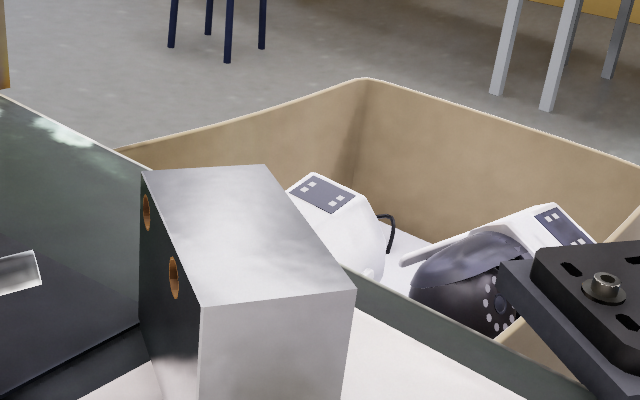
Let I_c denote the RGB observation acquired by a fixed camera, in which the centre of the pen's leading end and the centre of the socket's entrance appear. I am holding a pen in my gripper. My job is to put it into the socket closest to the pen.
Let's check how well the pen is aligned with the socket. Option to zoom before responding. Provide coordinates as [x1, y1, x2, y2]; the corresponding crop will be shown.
[0, 80, 300, 380]
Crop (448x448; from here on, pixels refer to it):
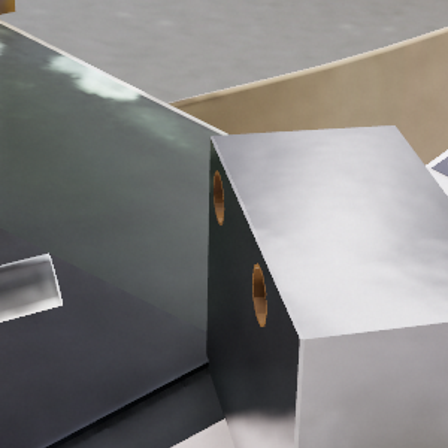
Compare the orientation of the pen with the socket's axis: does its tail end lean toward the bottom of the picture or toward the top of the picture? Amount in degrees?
10° down
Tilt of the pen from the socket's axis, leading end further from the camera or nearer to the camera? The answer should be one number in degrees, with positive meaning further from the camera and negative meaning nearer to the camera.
-6
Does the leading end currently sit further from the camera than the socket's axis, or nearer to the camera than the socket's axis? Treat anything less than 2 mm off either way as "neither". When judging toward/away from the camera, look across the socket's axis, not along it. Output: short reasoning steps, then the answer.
Leading end at [55, 279], socket at [259, 295]
Gap along the axis ≈ 35.4 mm
Pushed straight in, it lands at [255, 260]
Its miss has a component of 0.5 px further from the camera
Scale that way ≈ 1.1 px/mm
Offset = 0.5 / 1.1 = 0.5 mm
So: neither
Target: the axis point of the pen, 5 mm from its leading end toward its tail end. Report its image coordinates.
[26, 287]
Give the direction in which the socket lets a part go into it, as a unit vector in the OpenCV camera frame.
[0.93, -0.07, 0.37]
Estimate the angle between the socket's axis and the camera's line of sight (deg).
78
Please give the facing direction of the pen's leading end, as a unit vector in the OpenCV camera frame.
[0.93, -0.24, 0.29]
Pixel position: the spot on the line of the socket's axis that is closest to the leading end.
[58, 316]
